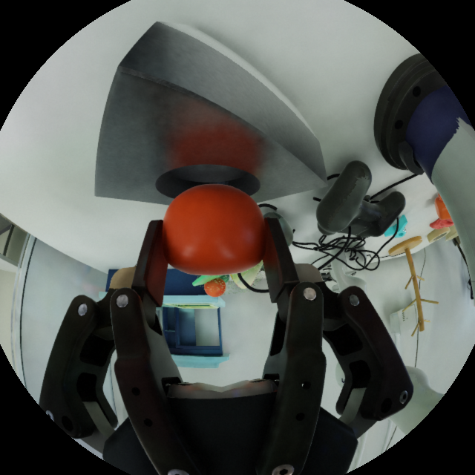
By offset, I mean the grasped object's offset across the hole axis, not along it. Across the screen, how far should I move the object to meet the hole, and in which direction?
2.9 mm to the left
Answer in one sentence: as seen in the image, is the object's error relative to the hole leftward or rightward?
Its error is rightward.
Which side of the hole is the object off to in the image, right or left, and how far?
Right, 2.9 mm
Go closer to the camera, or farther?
Closer.
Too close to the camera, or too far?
Too far.
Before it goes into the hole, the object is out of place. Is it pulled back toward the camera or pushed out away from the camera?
Pushed out
